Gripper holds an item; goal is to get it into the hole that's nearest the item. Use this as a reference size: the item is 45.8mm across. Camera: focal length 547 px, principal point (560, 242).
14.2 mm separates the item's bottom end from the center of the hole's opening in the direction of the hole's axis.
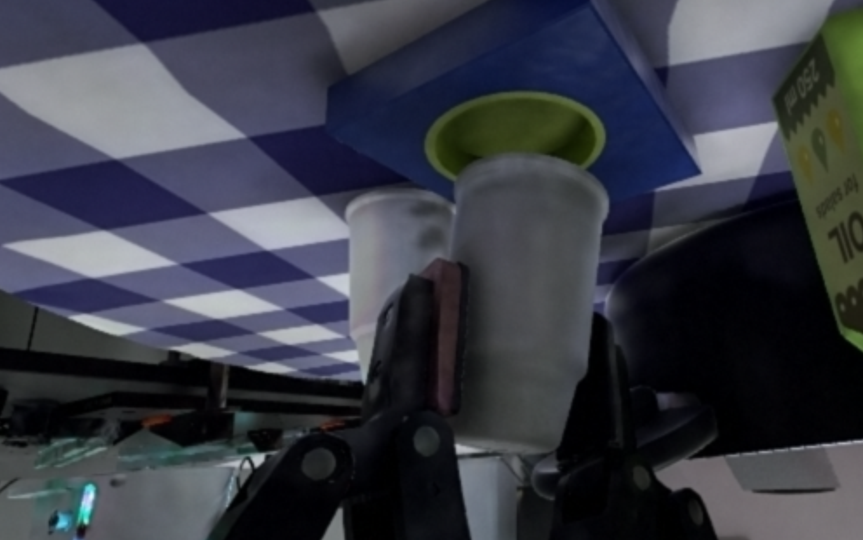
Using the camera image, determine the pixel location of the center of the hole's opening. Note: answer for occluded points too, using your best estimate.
(516, 148)
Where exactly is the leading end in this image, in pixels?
(531, 198)
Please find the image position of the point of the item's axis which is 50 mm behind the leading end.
(510, 364)
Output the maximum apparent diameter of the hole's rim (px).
161 px
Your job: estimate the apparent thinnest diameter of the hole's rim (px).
88 px
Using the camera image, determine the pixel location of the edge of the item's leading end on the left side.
(455, 192)
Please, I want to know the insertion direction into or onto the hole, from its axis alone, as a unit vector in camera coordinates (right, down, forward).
[-0.11, -0.92, 0.38]
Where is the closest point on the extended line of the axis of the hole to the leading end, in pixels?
(520, 190)
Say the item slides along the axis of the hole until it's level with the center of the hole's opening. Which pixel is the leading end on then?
(527, 157)
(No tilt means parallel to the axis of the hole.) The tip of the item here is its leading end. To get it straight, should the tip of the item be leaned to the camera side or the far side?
Lean it 5° to the camera side.
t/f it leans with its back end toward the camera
true
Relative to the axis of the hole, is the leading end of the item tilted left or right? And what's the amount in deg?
Right, 11 degrees
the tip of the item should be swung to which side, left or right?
left
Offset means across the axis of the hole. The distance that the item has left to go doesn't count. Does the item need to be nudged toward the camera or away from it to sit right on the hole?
Toward it
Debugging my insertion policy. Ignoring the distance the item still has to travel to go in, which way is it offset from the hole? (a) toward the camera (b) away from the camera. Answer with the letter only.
b
